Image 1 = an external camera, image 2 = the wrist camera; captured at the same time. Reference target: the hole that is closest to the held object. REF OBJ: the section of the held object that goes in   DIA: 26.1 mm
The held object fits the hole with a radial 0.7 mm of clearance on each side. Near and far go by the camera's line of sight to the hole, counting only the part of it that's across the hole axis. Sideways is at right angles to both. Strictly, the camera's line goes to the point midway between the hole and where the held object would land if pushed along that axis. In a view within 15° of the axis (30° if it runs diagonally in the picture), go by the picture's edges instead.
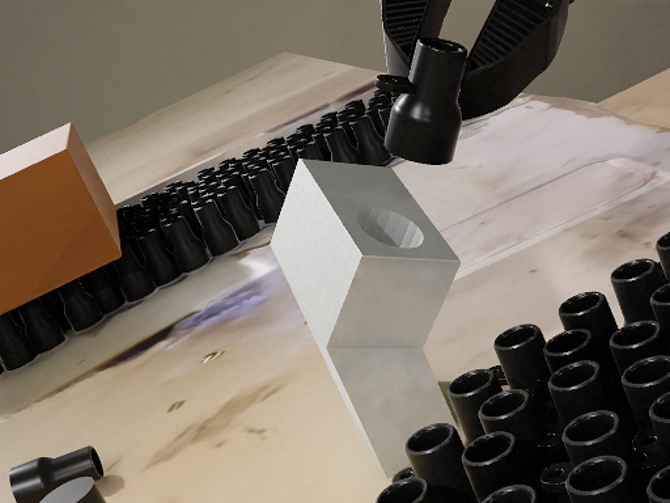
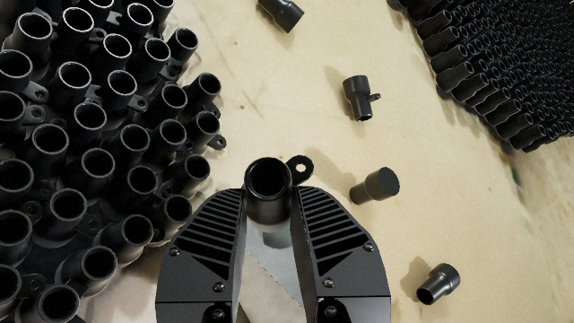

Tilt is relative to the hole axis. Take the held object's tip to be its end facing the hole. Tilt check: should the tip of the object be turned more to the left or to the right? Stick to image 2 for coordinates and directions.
right

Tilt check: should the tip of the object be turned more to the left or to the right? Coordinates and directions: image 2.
right

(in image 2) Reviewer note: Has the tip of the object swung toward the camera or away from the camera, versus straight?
The tip has swung 7° away from the camera.

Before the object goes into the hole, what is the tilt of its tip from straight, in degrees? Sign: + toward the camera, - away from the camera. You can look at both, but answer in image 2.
-7°

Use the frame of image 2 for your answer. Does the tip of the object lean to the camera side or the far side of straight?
It leans to the far side, by 7°.
